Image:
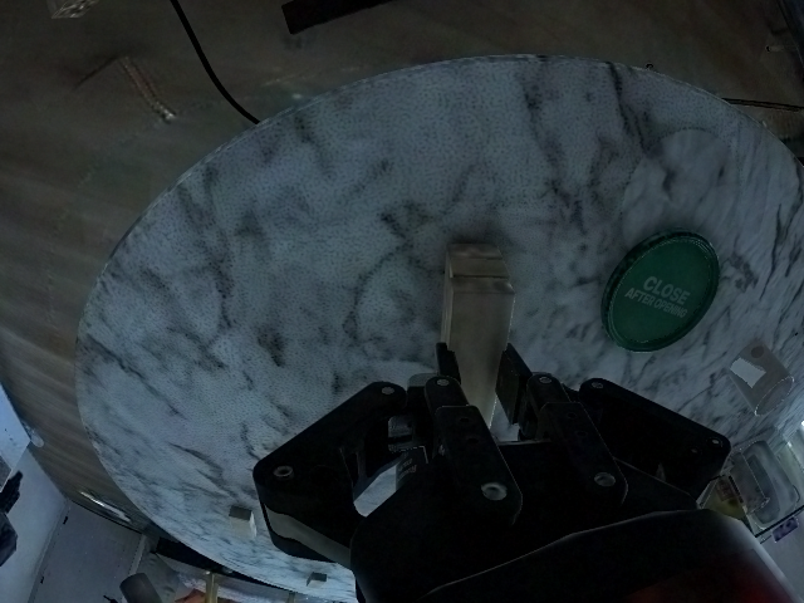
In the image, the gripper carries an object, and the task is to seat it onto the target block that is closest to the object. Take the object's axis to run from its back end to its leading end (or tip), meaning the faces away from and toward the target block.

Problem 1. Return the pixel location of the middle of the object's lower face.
[470, 352]
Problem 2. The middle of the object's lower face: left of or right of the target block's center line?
Left
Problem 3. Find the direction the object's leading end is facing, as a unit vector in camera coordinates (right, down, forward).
[0.01, -0.45, 0.89]
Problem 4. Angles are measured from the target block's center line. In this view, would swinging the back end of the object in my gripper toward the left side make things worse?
No
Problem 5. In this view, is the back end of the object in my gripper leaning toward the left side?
No
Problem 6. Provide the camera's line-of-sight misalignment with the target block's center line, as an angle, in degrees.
42°
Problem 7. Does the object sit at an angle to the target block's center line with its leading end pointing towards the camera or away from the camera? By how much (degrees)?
Away, 8°
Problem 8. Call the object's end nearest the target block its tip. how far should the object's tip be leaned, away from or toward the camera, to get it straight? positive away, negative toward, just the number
-8°
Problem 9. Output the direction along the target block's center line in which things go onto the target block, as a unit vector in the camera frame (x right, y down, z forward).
[0.00, -0.57, 0.82]
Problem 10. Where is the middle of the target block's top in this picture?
[473, 344]
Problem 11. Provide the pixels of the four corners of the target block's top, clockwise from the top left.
[452, 274], [512, 275], [488, 395], [441, 397]
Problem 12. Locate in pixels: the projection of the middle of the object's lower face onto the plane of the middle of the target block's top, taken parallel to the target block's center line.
[468, 344]
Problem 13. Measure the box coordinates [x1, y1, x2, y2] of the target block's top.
[441, 274, 512, 397]
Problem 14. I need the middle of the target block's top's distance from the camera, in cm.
18.2 cm
